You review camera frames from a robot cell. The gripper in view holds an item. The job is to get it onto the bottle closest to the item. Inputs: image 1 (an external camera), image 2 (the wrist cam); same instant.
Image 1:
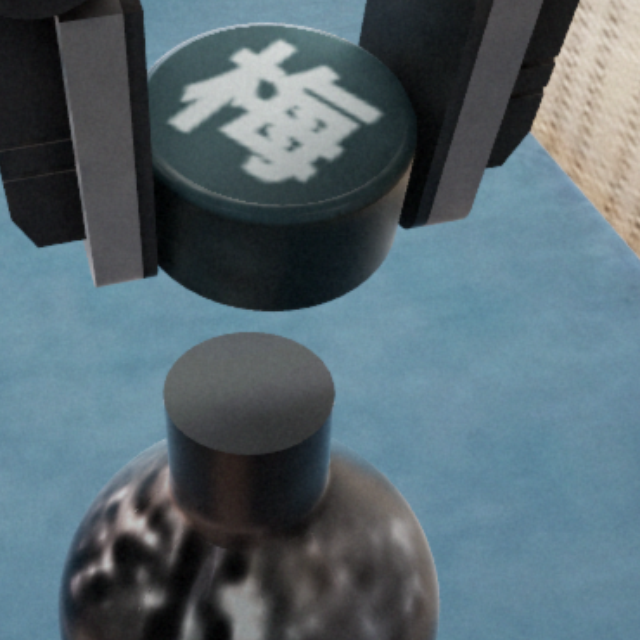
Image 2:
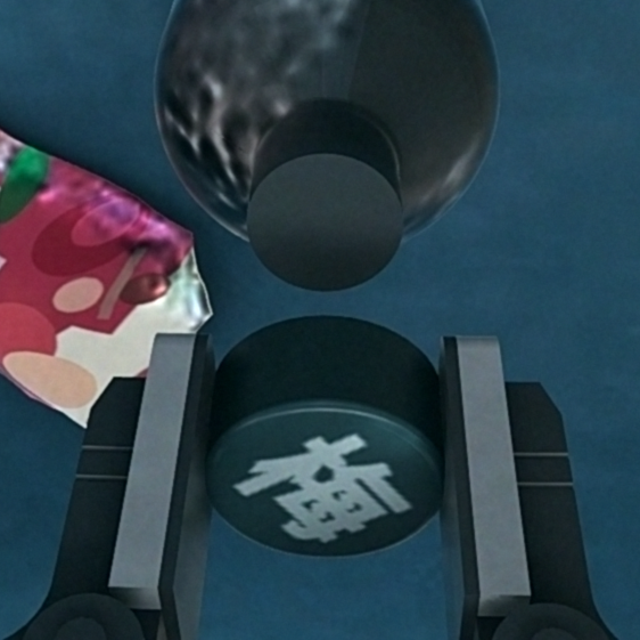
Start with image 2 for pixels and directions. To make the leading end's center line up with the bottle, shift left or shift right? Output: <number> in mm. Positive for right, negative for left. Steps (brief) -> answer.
Leading end at [326, 395], bottle at [325, 224]
Gap along the axis ≈ 35.0 mm
Pushed straight on, it lands at [328, 258]
Its miss has a component of 3.6 px right
Scale that way ≈ 6.5 px/mm
Offset = 3.6 / 6.5 = 0.6 mm
So: -0.6
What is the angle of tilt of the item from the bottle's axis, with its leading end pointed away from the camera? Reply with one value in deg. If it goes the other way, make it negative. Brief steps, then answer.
If it were straight, the item would be seen about 37° from end-on
It's seen about 48° from end-on
Its rear end leans 48 - 37 = 11° away from the camera, so its leading end points towards the camera
So: -11
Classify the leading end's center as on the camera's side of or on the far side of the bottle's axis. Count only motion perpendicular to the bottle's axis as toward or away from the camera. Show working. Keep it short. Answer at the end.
Image 2: leading end at [326, 395], bottle at [325, 224]
Image 1: leading end at [266, 209], bottle at [249, 389]
Let g be the gap along the axis, d the offset away from image 2's camera, and s the offset to the right in image 2
s ≈ 0.6 mm
In image 2 it looks 22.2 mm out along the axis: 0.48 g + 0.88 d = 22.2
In image 1 it looks 20.5 mm out along the axis: 0.7 g - 0.69 d + 0.18 s = 20.5
Solving: g = 35.1 mm, d = 6.1 mm
So: Far side
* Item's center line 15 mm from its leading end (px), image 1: [274, 108]
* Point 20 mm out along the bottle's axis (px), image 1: [248, 279]
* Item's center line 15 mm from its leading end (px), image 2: [324, 490]
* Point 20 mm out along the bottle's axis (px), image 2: [324, 294]
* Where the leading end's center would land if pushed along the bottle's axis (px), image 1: [264, 419]
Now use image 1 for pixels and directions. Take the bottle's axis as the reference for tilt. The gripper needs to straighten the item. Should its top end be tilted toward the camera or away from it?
away
